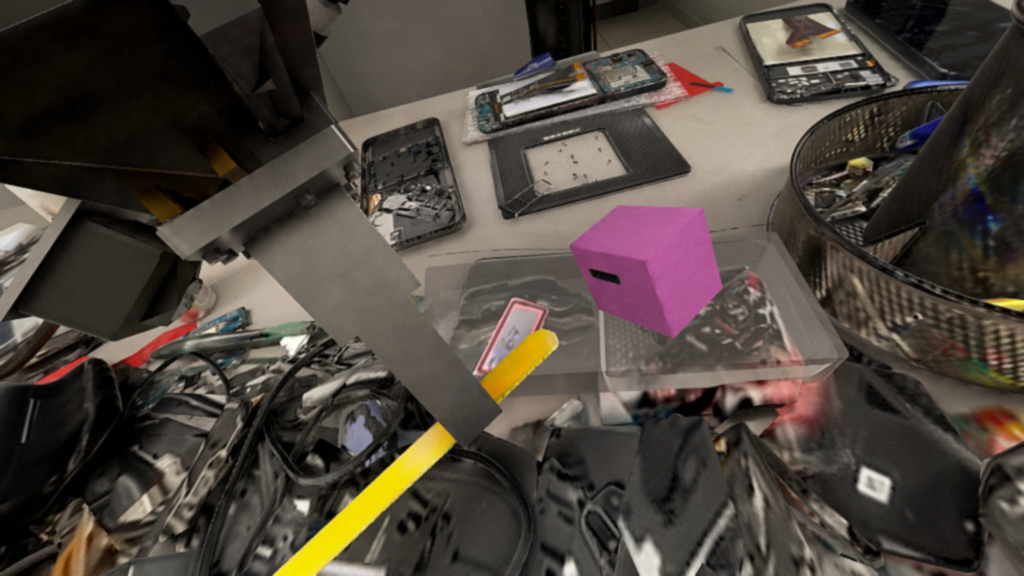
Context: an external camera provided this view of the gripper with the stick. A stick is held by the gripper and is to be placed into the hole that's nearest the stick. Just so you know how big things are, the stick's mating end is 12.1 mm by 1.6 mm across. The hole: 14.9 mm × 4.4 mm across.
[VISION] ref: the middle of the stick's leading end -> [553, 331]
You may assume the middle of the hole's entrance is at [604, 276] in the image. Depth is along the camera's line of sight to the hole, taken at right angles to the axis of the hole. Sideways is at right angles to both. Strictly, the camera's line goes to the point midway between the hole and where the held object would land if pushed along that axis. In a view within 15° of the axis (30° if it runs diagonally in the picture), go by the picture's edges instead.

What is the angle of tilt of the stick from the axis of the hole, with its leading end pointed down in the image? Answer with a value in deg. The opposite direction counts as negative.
-1.2
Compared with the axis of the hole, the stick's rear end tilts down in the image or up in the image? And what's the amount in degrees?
1.2° down
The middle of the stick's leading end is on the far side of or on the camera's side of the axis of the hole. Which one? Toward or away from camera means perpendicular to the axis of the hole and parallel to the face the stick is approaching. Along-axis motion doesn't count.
Far side
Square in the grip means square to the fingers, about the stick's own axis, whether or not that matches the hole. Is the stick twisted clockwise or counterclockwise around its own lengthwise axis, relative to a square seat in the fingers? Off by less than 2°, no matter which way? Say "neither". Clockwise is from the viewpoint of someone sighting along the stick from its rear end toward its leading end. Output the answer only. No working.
Clockwise
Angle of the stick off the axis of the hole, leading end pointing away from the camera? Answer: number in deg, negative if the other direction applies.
-1.4
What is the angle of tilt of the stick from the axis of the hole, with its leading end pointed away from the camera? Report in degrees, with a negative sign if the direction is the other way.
-1.4
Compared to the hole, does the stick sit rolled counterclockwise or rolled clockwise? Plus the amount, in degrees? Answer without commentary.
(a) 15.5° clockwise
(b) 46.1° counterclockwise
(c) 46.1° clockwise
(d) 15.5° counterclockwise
a
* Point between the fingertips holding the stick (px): [471, 413]
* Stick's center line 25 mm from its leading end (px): [502, 379]
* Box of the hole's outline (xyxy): [590, 269, 619, 283]
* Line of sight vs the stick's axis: 74.6°
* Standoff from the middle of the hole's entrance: 2.86 cm
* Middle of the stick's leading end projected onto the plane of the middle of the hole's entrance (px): [606, 284]
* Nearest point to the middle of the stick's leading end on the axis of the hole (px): [550, 324]
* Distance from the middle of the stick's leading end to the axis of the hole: 0.41 cm
